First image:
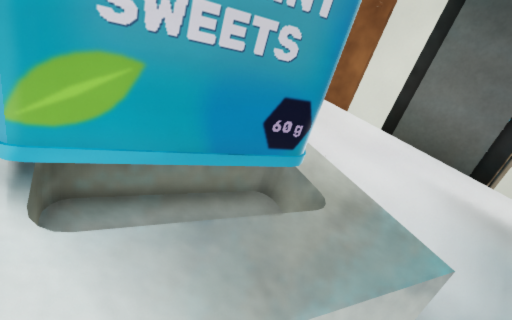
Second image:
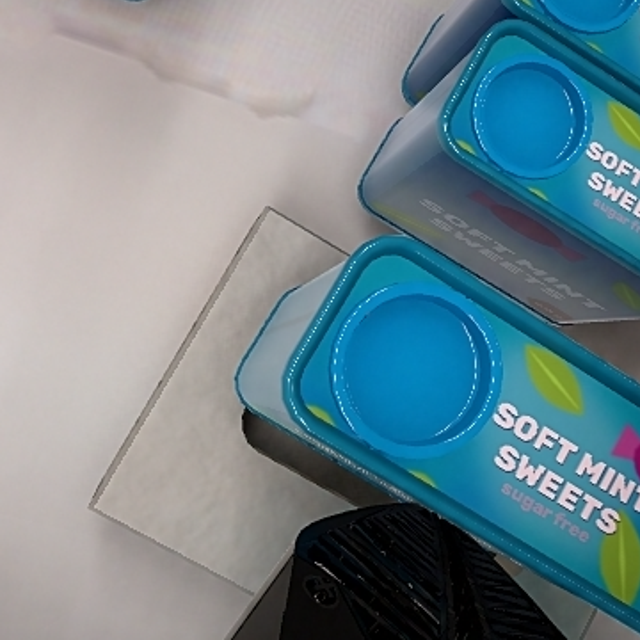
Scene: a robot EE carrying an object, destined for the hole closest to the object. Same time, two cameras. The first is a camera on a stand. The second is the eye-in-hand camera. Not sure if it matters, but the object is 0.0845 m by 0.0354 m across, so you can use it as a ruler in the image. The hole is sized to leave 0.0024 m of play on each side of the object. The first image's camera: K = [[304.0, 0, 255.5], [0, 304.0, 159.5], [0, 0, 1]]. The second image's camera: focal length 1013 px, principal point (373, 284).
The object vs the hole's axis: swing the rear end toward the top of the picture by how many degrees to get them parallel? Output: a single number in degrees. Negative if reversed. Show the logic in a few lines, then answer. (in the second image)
Leading end at (398, 418)
50 mm back along its center line: (454, 428)
If it were straight, that would be at (452, 434)
The difference has a component of 6.0 px toward the top of the picture
At about 4.82 px/mm, that's 6.0 / 4.82 = 1.2 mm
Its rear end leans asin(1.2 / 50) = 1° that way, so its leading end points toward the bottom of the picture
Answer: -1
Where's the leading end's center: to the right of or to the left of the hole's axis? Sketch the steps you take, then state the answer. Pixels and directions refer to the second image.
Leading end at (398, 418), hole at (409, 450)
Gap along the axis ≈ 12.6 mm
Pushed straight in, it lands at (387, 415)
Its miss has a component of 22.0 px to the left
Scale that way ≈ 3.62 px/mm
Offset = 22.0 / 3.62 = 6.1 mm
Answer: Left
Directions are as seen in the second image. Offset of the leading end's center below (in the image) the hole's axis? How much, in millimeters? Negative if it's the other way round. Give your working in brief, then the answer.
Leading end at (398, 418), hole at (409, 450)
Gap along the axis ≈ 12.6 mm
Pushed straight in, it lands at (387, 415)
Its miss has a component of 35.1 px toward the top of the picture
Scale that way ≈ 3.74 px/mm
Offset = 35.1 / 3.74 = 9.4 mm
Answer: -9.4
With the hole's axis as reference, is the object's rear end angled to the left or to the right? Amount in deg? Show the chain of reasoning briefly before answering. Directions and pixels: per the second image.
Leading end at (398, 418)
50 mm back along its center line: (454, 428)
If it were straight, that would be at (452, 434)
The difference has a component of 1.4 px to the right
At about 4.61 px/mm, that's 1.4 / 4.61 = 0.3 mm
Its rear end leans asin(0.3 / 50) = 0° that way
Answer: 0°
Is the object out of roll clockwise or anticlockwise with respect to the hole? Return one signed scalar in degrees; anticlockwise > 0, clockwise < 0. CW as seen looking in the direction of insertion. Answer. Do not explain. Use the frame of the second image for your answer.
-2
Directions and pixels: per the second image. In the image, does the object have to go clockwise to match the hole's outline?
No.
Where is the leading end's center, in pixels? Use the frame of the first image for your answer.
(172, 135)
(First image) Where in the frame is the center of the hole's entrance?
(199, 177)
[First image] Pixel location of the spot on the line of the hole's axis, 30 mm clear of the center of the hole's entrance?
(221, 91)
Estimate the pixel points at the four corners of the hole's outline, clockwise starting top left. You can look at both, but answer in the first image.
(39, 141), (280, 151), (336, 208), (20, 236)
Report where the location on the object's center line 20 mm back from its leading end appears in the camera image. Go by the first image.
(182, 70)
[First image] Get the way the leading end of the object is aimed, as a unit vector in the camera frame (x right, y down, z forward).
[-0.27, 0.86, 0.43]
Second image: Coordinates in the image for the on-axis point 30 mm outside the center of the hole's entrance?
(439, 462)
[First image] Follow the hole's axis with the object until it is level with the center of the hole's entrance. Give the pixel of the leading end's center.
(166, 169)
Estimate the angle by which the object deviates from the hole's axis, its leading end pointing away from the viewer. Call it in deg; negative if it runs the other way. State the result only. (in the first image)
-1
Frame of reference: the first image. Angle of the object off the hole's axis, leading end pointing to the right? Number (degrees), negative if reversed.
1
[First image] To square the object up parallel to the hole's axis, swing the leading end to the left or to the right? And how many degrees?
Left, 1°
